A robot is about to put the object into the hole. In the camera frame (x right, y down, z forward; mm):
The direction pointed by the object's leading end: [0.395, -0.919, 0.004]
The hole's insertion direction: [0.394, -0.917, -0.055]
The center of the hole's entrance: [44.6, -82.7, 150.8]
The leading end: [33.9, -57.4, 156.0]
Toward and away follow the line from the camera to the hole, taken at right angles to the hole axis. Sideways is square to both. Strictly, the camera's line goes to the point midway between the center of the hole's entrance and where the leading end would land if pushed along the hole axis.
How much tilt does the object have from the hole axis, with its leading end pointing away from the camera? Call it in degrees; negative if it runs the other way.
3

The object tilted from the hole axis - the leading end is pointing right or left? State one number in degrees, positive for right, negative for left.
0

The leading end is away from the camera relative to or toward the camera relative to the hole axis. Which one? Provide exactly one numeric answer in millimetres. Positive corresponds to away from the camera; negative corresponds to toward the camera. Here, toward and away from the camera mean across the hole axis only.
3.7
